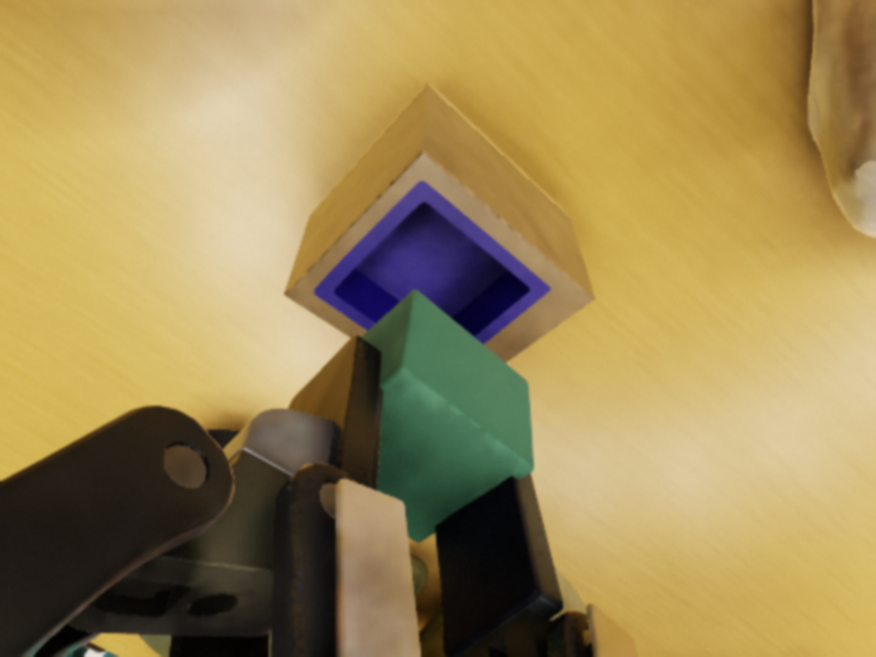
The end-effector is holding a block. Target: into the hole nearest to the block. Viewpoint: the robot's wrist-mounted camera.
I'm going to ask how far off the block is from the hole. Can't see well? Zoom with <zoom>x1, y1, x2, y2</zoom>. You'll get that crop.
<zoom>130, 110, 620, 600</zoom>
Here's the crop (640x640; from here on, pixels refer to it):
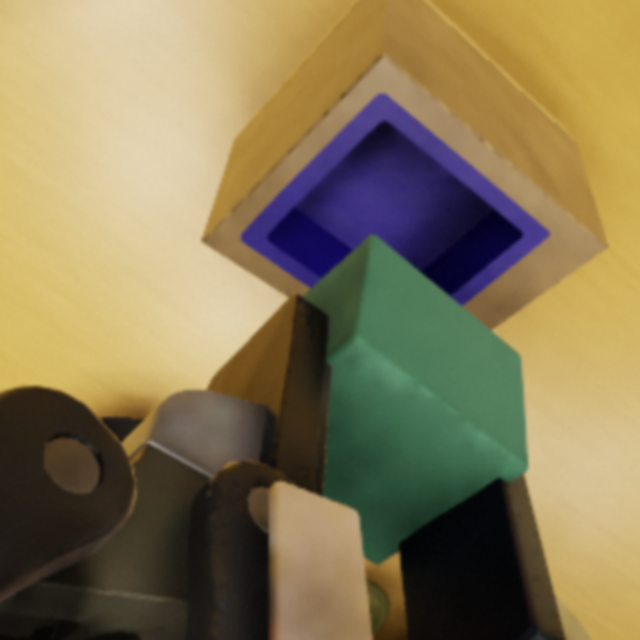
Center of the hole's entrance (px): [395, 237]
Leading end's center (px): [383, 351]
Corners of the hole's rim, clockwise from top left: [261, 238], [383, 118], [529, 236], [403, 333]
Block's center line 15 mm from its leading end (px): [378, 414]
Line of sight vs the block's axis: 40°
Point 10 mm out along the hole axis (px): [394, 270]
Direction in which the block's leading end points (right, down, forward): [0.03, -0.58, 0.81]
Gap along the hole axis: 27.8 mm
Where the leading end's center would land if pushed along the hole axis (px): [386, 250]
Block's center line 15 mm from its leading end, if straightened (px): [380, 420]
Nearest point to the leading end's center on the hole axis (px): [392, 338]

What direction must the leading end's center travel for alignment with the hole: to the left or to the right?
Right

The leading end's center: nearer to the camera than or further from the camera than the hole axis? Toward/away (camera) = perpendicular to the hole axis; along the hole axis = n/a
Further

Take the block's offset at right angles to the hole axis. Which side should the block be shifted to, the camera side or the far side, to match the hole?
The camera side, 3.2 mm.

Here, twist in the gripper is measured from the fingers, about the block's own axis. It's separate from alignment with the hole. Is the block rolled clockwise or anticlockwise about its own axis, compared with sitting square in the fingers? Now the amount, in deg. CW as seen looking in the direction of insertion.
2° clockwise

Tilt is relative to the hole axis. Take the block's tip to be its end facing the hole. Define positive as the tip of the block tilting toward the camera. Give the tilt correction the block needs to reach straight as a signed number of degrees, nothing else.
5

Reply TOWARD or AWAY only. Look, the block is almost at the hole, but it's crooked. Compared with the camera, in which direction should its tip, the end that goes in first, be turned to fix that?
TOWARD
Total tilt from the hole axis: 5°
